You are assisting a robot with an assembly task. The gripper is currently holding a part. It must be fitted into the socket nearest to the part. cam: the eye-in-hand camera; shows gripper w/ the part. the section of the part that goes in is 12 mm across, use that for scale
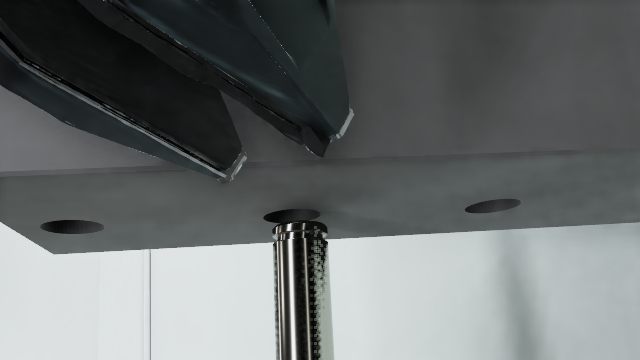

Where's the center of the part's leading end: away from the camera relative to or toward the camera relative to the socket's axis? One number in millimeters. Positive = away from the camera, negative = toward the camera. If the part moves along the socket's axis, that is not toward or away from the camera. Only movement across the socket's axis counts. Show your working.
Leading end at (299, 226), socket at (292, 216)
Gap along the axis ≈ 2.8 mm
Pushed straight in, it lands at (298, 214)
Its miss has a component of 1.8 px toward the camera
Scale that way ≈ 1.1 px/mm
Offset = 1.8 / 1.1 = 1.6 mm
=> -1.6
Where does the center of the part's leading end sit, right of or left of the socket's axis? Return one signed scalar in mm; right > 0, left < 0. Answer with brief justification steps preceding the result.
Leading end at (299, 226), socket at (292, 216)
Gap along the axis ≈ 2.8 mm
Pushed straight in, it lands at (298, 214)
Its miss has a component of 6.9 px right
Scale that way ≈ 4.54 px/mm
Offset = 6.9 / 4.54 = 1.5 mm
=> 1.5
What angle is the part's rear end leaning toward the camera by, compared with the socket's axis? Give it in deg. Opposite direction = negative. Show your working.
If it were straight, the part would be seen about 77° from end-on
It's seen about 77° from end-on
Its rear end leans 77 - 77 = 0°
=> 0
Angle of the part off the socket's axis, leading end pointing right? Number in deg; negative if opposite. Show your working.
Leading end at (299, 226)
20 mm back along its center line: (303, 320)
If it were straight, that would be at (306, 320)
The difference has a component of 2.7 px left
At about 4.81 px/mm, that's 2.7 / 4.81 = 0.6 mm
Its rear end leans asin(0.6 / 20) = 2° that way, so its leading end points right
=> 2
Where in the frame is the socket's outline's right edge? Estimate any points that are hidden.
(320, 214)
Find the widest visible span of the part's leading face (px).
55
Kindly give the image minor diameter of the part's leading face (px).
13
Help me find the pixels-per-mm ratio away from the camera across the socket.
1.1
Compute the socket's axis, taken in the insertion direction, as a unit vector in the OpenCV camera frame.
[-0.08, -0.95, 0.29]
